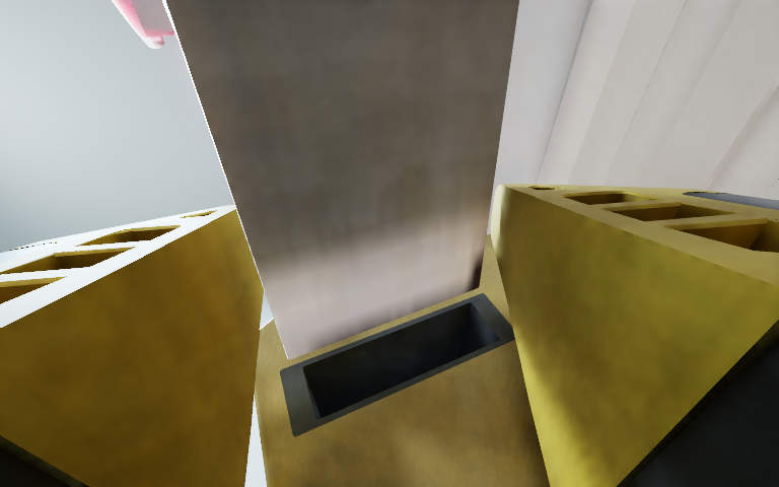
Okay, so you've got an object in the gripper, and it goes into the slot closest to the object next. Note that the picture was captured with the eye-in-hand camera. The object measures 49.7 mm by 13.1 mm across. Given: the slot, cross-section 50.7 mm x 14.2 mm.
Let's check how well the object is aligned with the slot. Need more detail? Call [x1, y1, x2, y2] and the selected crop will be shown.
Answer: [140, 0, 610, 470]
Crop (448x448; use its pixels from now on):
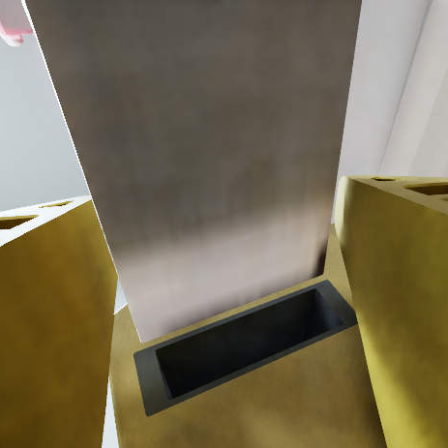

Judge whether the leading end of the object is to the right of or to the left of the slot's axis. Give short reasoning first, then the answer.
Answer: Leading end at (231, 289), slot at (252, 336)
Gap along the axis ≈ 12.5 mm
Pushed straight in, it lands at (232, 317)
Its miss has a component of 19.1 px left
Scale that way ≈ 3.55 px/mm
Offset = 19.1 / 3.55 = 5.4 mm
Answer: left

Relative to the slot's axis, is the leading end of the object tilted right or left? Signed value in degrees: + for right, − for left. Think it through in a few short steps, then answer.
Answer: Leading end at (231, 289)
50 mm back along its center line: (215, 85)
If it were straight, that would be at (221, 94)
The difference has a component of 7.4 px left
At about 5.92 px/mm, that's 7.4 / 5.92 = 1.2 mm
Its rear end leans asin(1.2 / 50) = 1° that way, so its leading end points right
Answer: +1

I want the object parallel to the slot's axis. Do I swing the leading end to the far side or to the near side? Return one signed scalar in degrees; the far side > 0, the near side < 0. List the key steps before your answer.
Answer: If it were straight, the object would be seen about 39° from end-on
It's seen about 45° from end-on
Its rear end leans 45 - 39 = 6° to the far side, so its leading end points to the near side
Answer: +6

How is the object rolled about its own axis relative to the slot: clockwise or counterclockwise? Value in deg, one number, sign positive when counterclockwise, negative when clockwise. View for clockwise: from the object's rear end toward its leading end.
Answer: +1

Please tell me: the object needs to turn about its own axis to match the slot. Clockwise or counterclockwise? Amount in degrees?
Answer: 1° clockwise

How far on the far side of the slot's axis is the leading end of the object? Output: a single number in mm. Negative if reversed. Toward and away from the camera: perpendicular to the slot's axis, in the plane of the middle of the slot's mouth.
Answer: +6.3

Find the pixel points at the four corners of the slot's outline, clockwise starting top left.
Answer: (154, 350), (315, 287), (344, 324), (168, 401)

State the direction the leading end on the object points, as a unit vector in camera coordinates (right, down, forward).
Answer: [0.04, 0.82, 0.57]

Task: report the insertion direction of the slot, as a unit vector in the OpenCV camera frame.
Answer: [0.02, 0.75, 0.66]

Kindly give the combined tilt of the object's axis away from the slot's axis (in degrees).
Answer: 7
